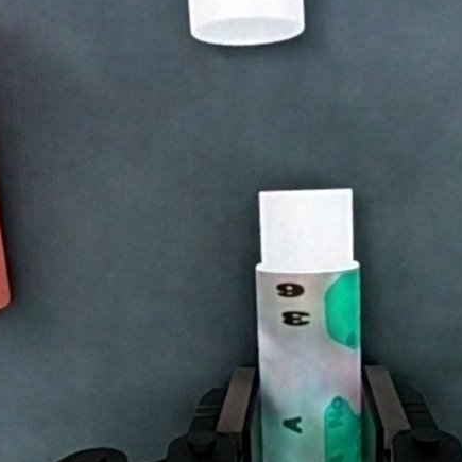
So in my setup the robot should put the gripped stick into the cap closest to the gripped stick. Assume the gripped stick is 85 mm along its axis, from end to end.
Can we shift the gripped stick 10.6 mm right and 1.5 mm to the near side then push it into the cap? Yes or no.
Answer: No. That move goes the wrong way. Move the gripped stick 10.6 mm left and 1.5 mm to the near side. Then slide it straight in.
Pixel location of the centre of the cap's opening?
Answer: (247, 32)
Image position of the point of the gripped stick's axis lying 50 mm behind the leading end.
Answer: (310, 407)
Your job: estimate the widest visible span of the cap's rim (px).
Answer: 98 px
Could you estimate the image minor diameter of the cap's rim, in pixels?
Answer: 24 px
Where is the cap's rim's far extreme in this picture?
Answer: (250, 43)
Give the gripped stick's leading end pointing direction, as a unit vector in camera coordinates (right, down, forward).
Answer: [-0.03, -0.98, -0.17]
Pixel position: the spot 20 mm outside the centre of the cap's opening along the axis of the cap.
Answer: (253, 130)
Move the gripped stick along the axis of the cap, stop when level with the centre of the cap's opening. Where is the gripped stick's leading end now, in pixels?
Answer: (298, 30)
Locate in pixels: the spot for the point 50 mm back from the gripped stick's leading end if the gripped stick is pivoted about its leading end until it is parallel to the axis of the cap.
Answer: (315, 407)
